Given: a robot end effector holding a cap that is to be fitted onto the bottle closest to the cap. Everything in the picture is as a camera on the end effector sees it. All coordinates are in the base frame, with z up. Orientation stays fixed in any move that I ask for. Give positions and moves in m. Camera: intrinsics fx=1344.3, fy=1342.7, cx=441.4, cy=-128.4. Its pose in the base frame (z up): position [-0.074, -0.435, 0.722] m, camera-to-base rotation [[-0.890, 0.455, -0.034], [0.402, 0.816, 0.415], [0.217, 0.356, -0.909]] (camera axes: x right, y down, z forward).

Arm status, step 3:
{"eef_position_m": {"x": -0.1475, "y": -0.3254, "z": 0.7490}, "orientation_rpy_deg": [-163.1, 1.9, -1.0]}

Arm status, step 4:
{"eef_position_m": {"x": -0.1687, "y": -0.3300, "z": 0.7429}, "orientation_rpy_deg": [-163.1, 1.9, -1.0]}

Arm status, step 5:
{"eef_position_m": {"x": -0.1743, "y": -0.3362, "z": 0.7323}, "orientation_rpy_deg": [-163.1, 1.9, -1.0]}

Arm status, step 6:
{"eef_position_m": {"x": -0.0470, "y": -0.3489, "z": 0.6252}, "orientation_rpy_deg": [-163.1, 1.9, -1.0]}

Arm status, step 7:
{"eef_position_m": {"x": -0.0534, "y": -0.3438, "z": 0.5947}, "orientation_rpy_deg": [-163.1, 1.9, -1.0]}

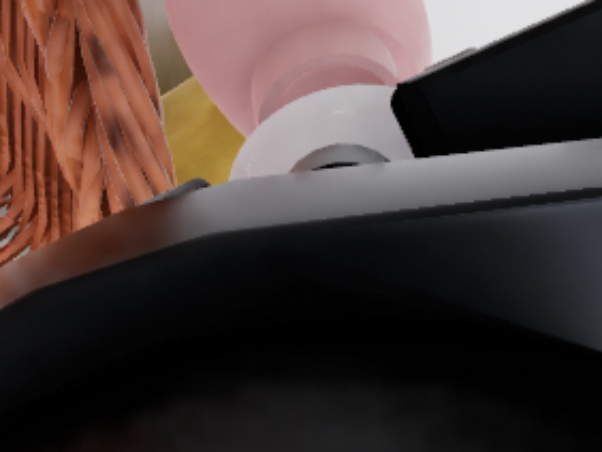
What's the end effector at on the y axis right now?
-0.3438

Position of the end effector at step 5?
{"x": -0.1743, "y": -0.3362, "z": 0.7323}

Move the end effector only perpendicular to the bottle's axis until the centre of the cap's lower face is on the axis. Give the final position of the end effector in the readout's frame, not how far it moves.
{"x": -0.0532, "y": -0.3432, "z": 0.5947}
